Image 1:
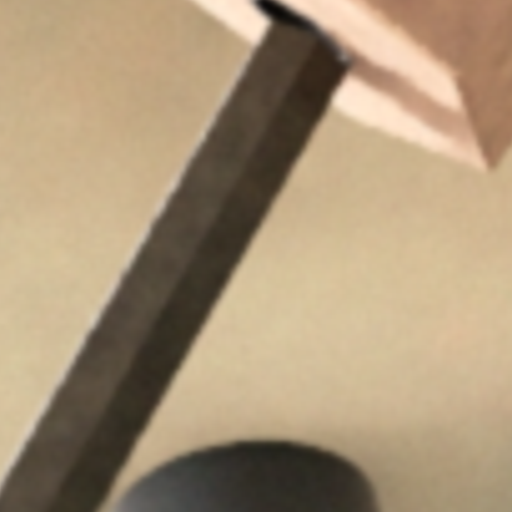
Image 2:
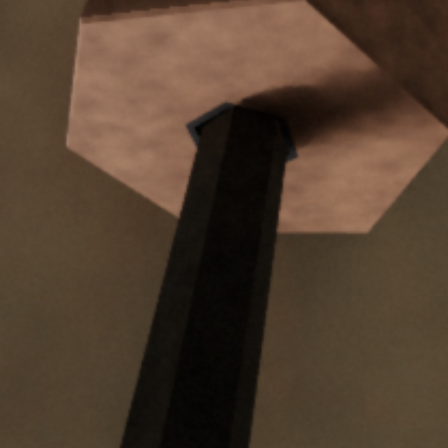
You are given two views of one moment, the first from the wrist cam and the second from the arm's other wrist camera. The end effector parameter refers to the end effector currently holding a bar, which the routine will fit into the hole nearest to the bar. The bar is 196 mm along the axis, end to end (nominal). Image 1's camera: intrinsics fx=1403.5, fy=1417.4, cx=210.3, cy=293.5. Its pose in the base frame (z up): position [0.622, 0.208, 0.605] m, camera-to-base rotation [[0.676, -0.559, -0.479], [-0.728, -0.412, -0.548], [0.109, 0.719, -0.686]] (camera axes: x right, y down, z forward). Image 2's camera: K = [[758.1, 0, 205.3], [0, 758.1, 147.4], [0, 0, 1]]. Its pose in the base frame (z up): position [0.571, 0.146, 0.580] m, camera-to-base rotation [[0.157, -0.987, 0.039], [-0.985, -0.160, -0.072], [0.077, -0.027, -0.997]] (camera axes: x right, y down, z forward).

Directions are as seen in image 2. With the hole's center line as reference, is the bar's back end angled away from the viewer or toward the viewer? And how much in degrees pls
10 deg toward

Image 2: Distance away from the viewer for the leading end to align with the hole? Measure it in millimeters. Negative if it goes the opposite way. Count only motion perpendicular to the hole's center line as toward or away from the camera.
3

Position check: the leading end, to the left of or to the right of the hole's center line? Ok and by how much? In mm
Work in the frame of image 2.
0 mm
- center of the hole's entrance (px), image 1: (300, 30)
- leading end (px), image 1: (304, 50)
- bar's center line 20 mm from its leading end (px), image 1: (204, 224)
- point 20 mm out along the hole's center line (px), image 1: (184, 194)
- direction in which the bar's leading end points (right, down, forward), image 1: [0.49, -0.85, 0.18]
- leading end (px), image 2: (244, 139)
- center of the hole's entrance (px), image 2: (242, 140)
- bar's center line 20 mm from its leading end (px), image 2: (218, 279)
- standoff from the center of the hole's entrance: 2 mm
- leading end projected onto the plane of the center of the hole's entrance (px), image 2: (247, 126)
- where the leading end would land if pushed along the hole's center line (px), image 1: (316, 34)
